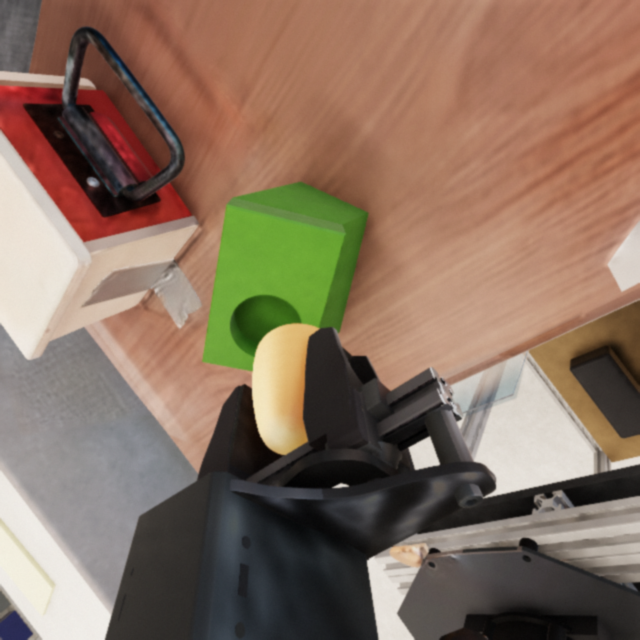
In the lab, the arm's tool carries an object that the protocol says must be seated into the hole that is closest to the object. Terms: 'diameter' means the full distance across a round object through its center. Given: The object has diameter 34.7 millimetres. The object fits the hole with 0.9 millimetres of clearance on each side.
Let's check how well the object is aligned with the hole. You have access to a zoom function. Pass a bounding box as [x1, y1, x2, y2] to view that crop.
[80, 190, 410, 520]
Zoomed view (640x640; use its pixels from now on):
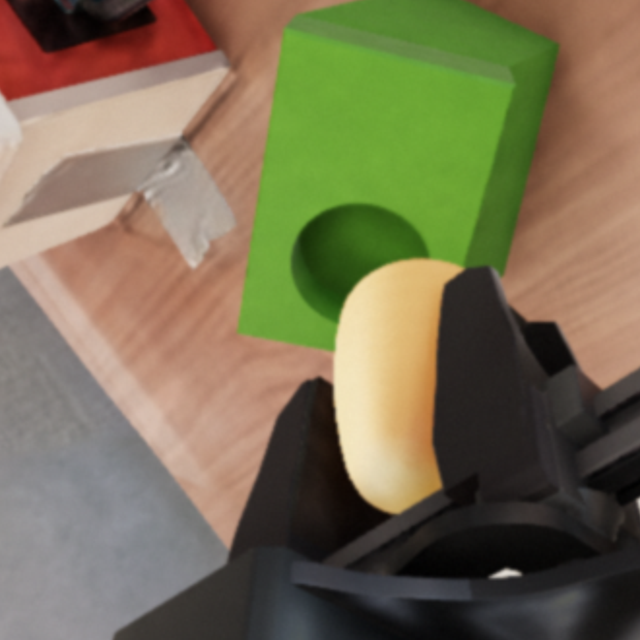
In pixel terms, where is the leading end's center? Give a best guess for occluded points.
[427, 331]
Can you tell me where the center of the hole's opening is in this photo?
[361, 267]
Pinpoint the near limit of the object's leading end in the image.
[435, 256]
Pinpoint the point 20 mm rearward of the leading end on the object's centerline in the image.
[415, 395]
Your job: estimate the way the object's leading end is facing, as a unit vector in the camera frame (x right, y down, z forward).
[0.06, -0.48, 0.88]
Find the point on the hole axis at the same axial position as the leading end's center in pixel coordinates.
[342, 375]
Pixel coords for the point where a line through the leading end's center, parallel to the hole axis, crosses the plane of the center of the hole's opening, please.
[427, 231]
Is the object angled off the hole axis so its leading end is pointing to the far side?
No
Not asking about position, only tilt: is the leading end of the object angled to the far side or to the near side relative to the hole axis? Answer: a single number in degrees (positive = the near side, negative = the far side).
3.8
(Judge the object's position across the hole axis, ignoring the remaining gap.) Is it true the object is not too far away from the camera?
Yes
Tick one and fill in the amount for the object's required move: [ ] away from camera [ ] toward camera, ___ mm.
Away from camera, 12 mm
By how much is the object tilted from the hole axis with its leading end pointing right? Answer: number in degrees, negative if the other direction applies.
5.5
